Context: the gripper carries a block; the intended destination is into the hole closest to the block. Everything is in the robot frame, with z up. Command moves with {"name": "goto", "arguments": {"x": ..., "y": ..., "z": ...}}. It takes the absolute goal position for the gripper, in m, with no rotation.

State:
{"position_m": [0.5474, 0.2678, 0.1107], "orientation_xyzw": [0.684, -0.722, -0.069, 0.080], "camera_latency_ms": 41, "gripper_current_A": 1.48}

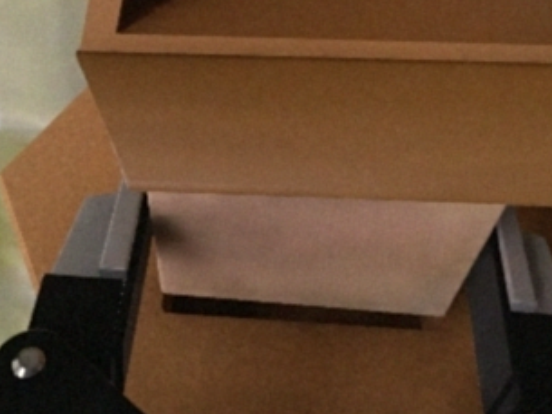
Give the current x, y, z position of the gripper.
[0.5474, 0.2678, 0.1107]
